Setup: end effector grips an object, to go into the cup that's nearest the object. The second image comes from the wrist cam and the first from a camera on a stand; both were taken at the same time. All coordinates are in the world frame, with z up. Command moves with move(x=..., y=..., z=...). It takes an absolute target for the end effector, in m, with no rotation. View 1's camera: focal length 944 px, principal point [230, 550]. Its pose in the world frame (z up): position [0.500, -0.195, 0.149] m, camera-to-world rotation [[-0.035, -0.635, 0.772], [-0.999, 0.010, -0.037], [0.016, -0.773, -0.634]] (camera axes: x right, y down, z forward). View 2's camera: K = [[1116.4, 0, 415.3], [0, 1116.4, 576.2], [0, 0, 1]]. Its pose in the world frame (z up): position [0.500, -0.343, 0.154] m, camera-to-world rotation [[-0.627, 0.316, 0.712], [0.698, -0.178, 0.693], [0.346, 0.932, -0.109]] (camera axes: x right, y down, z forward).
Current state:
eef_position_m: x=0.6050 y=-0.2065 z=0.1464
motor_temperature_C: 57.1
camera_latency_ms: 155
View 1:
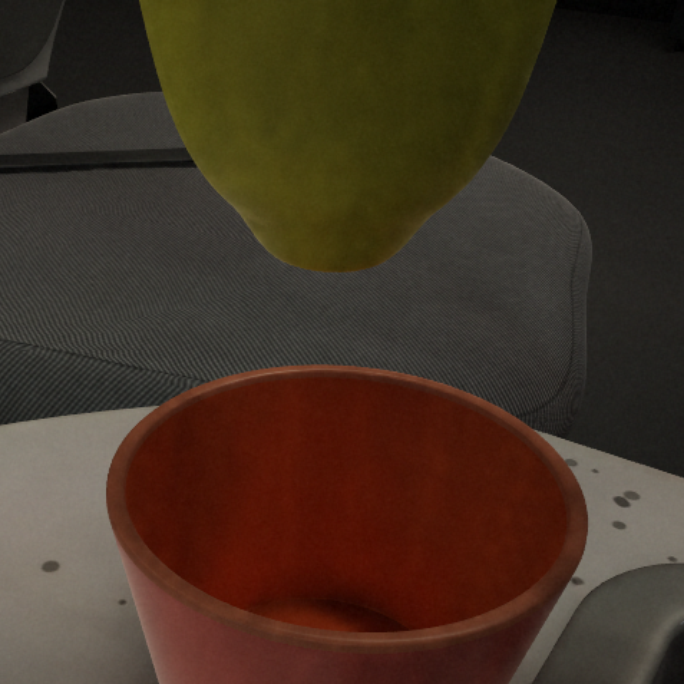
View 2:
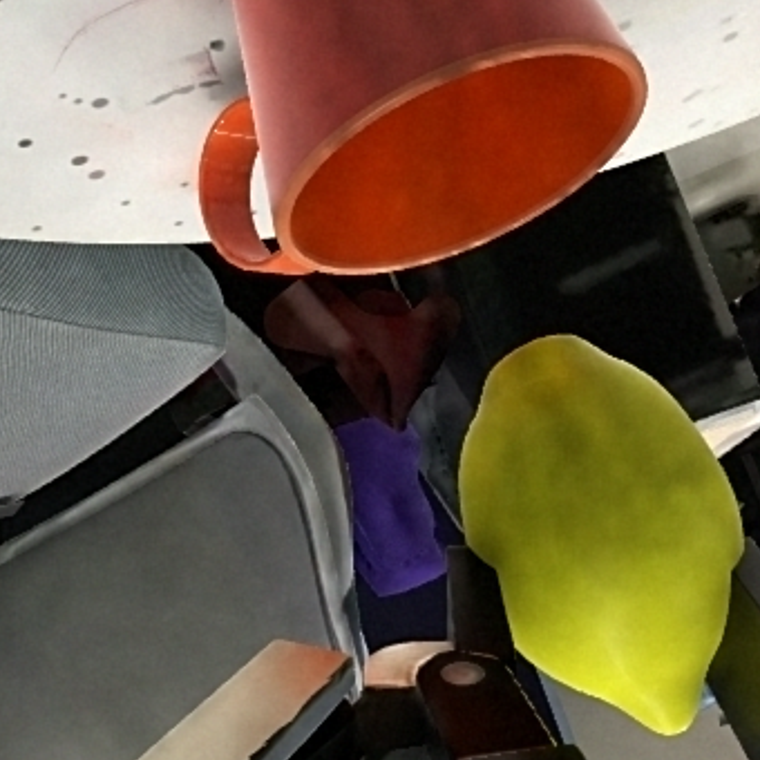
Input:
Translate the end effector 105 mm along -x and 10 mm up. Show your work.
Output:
Now at x=0.6050 y=-0.2065 z=0.1464
Move by x=-0.1050 y=0.0000 z=0.0100
x: 0.6050 - 0.1050 = 0.5000
y: -0.2065 + 0.0000 = -0.2065
z: 0.1464 + 0.0100 = 0.1564
Answer: move(x=0.5000, y=-0.2065, z=0.1564)
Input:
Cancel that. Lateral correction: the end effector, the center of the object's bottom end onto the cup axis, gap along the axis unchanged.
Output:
move(x=0.6029, y=-0.2098, z=0.1464)
